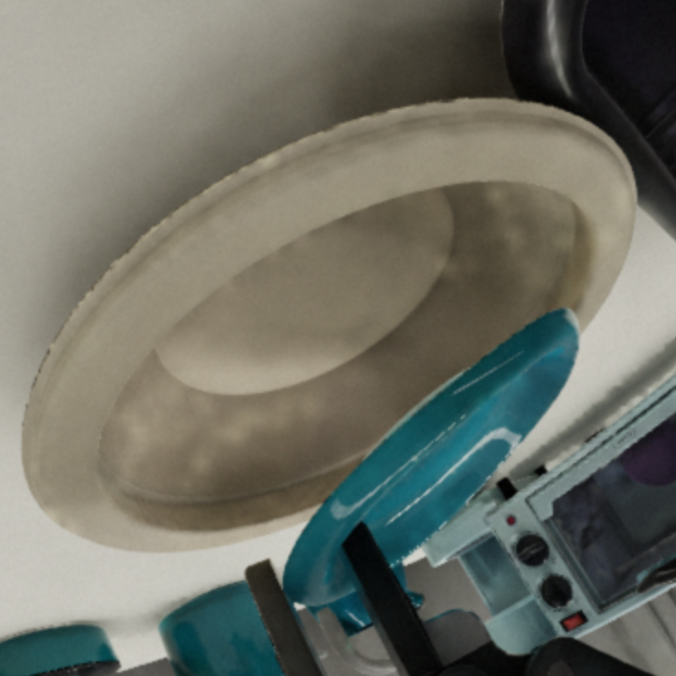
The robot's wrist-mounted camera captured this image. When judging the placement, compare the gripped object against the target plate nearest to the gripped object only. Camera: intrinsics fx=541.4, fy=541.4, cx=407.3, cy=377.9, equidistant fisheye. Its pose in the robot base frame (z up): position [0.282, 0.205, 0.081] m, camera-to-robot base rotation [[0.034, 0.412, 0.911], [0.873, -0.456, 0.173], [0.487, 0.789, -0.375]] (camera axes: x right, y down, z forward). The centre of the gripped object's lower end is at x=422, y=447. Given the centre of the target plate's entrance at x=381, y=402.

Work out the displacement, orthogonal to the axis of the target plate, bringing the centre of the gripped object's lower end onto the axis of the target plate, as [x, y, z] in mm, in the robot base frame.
[-11.9, -4.4, 0.0]
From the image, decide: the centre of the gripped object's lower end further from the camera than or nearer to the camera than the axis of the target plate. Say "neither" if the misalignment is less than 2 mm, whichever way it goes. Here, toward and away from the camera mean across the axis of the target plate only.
Further
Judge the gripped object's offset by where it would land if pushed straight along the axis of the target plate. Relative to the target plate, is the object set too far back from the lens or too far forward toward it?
Too far back from the lens, 12.4 mm.
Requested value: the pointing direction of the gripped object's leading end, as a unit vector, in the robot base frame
[0.05, -0.23, -0.97]
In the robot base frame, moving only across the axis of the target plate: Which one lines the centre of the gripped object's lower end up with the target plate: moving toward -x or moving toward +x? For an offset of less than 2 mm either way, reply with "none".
-x
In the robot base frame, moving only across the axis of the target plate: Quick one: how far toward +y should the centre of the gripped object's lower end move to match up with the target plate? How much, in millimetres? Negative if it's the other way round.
-4.4
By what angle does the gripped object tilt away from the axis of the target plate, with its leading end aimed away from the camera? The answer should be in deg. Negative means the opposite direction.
1
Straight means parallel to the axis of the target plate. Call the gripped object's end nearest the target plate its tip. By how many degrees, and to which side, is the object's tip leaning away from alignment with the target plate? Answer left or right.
13 degrees, left
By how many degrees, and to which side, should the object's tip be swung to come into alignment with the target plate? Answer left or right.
13 degrees, right
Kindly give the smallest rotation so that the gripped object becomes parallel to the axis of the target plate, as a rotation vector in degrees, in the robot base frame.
[13, 3, 0]
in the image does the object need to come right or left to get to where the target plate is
left
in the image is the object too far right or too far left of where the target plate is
too far right
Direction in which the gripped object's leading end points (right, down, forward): [-0.67, -0.64, 0.37]
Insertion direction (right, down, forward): [-0.49, -0.79, 0.37]
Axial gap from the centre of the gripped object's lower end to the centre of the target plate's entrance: 11.5 mm
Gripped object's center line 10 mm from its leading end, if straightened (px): x=441, y=480
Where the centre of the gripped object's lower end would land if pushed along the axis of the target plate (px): x=400, y=411
